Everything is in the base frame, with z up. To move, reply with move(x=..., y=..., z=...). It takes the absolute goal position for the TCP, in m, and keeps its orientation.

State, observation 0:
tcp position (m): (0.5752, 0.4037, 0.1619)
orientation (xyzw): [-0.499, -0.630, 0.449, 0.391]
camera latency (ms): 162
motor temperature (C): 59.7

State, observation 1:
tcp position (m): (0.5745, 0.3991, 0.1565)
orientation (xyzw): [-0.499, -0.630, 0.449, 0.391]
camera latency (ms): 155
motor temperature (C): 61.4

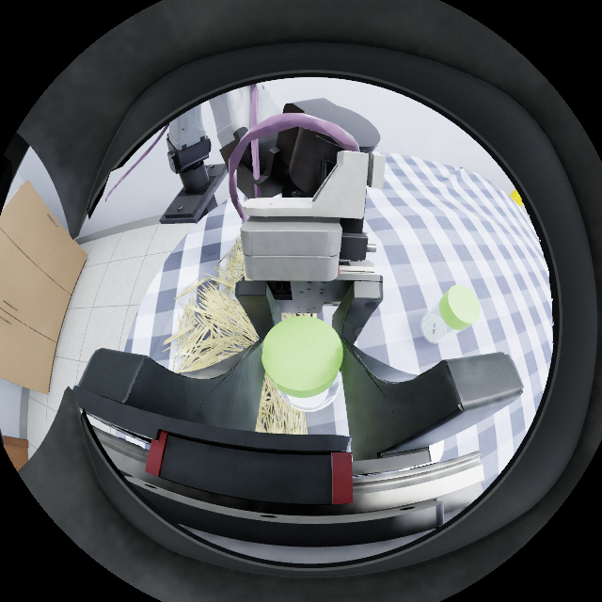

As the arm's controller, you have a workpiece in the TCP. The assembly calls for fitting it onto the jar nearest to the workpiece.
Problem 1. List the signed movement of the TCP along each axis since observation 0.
(-0.0007, -0.0046, -0.0054)
